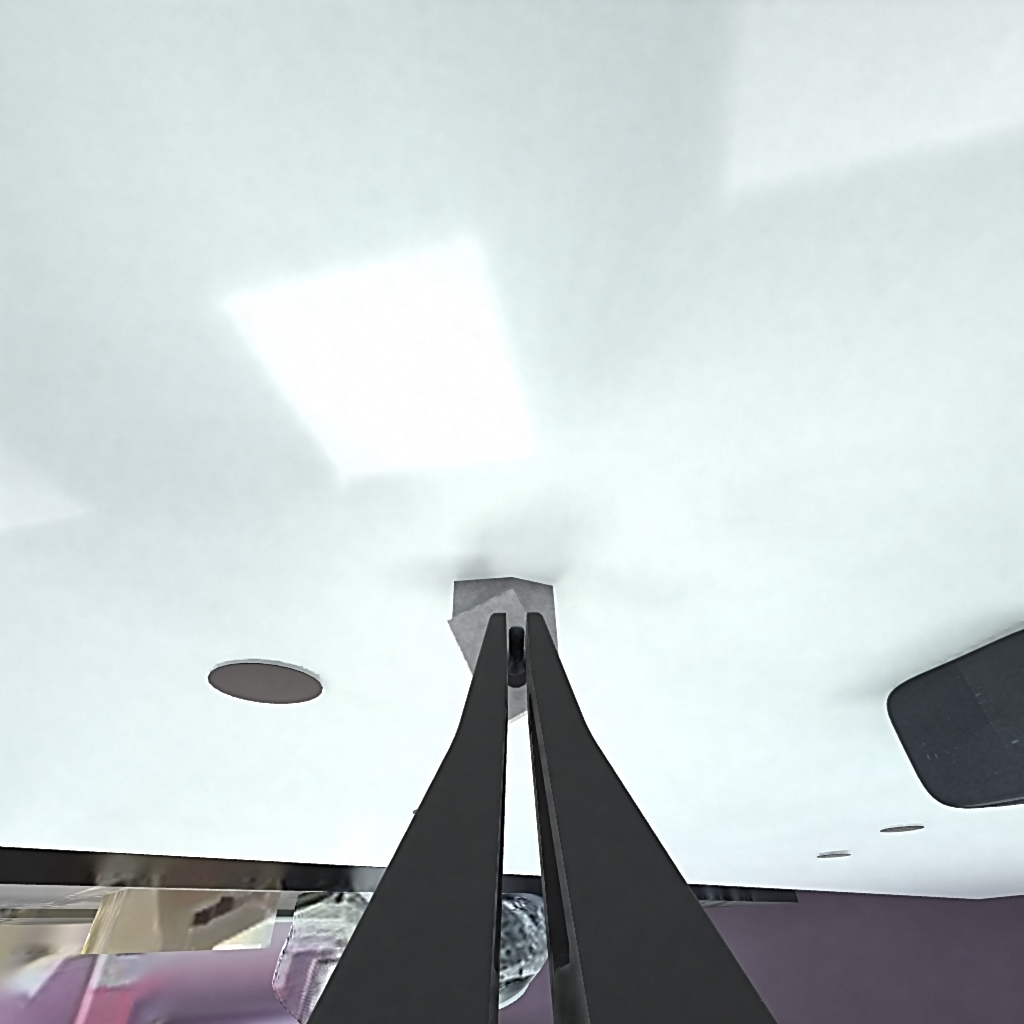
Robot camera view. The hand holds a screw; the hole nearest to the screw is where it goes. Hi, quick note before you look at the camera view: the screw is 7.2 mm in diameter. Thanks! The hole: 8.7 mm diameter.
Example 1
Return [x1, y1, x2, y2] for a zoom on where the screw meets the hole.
[430, 620, 580, 770]
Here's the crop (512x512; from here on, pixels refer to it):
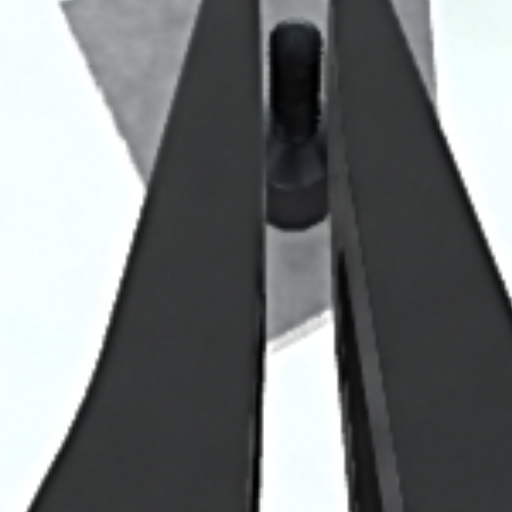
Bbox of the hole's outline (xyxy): [244, 132, 340, 231]
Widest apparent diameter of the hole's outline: 100 px
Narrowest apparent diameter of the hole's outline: 95 px
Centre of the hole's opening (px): (292,181)

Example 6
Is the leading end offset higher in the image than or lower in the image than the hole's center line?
Lower

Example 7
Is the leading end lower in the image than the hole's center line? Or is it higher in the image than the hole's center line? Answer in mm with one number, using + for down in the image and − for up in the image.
3.0

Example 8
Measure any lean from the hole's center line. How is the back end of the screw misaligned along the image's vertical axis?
Tilted up

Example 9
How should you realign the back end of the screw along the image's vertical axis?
Tilt it down
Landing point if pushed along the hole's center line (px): (286,215)
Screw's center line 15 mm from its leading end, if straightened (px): (297,95)
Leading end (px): (293,141)
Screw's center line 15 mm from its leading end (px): (295,51)
